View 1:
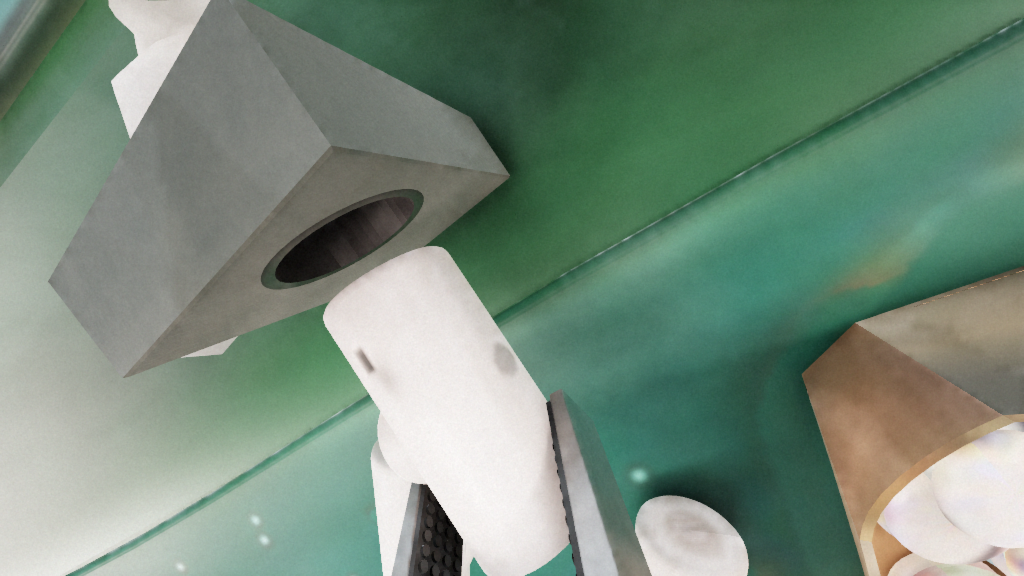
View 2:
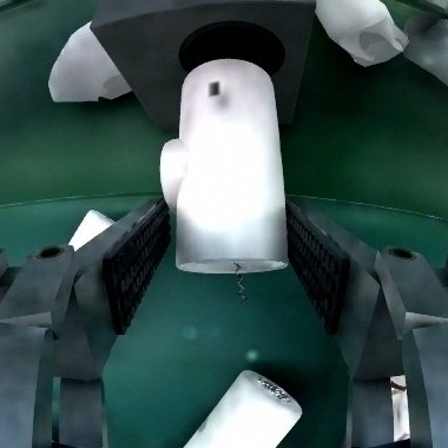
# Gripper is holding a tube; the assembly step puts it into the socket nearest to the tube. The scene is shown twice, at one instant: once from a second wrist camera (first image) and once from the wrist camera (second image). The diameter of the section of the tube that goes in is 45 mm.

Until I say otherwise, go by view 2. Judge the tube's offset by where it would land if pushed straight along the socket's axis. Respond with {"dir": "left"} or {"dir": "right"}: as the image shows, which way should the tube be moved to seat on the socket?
{"dir": "right"}
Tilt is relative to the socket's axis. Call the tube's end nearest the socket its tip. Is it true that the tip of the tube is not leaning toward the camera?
Yes
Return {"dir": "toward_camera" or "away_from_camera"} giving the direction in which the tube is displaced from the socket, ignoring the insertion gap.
{"dir": "away_from_camera"}
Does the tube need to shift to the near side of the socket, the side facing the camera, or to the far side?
near
